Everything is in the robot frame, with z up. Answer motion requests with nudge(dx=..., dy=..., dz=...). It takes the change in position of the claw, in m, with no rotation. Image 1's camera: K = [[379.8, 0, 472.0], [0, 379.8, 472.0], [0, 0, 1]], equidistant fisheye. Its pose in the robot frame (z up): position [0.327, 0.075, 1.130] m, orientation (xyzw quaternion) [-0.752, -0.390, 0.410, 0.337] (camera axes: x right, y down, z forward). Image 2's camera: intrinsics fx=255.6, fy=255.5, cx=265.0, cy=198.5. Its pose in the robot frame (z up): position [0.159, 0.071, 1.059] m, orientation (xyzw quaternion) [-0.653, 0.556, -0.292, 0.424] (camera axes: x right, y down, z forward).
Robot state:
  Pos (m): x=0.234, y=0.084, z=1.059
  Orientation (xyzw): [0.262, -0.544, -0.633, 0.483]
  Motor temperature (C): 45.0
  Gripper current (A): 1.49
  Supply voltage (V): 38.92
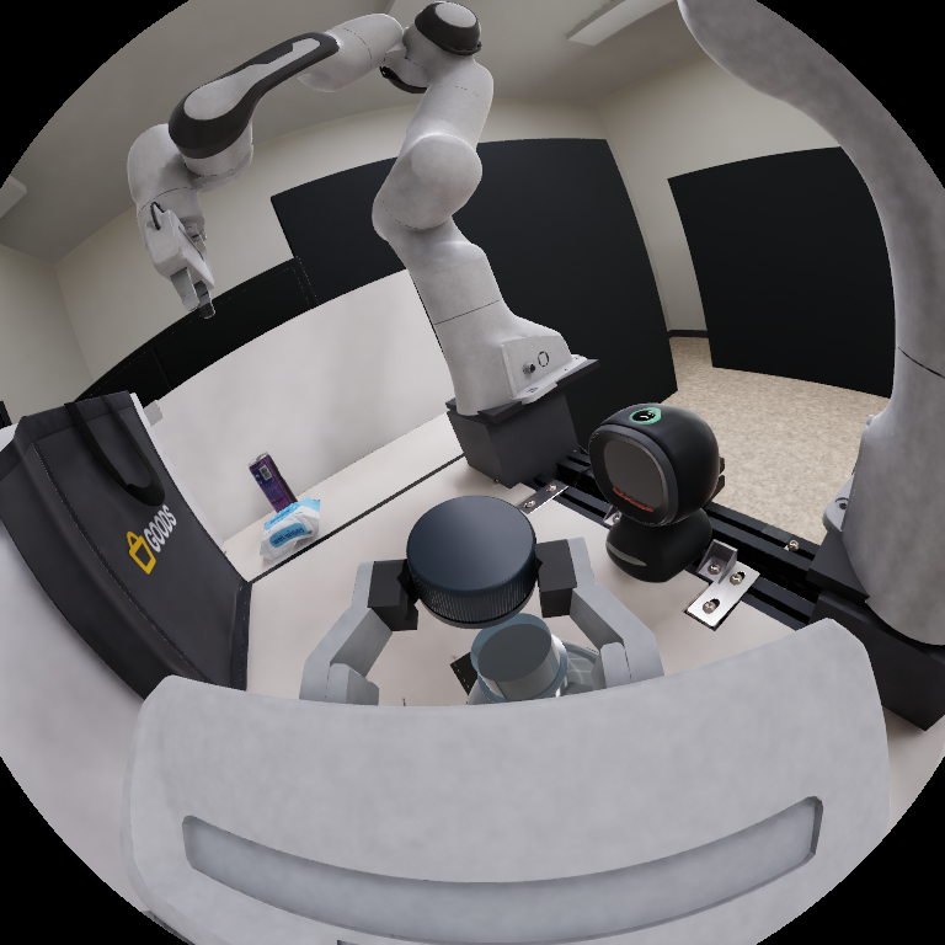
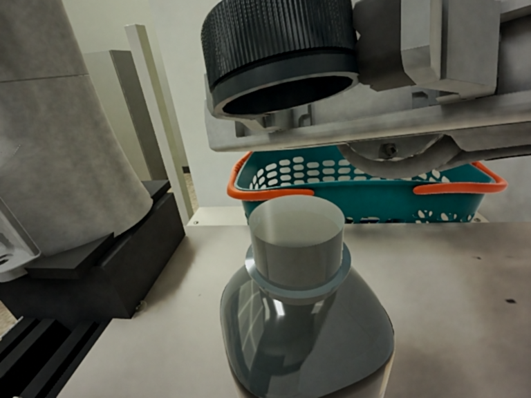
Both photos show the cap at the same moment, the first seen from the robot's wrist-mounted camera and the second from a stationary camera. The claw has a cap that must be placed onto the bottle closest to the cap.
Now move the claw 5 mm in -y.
nudge(dx=0.000, dy=-0.005, dz=0.000)
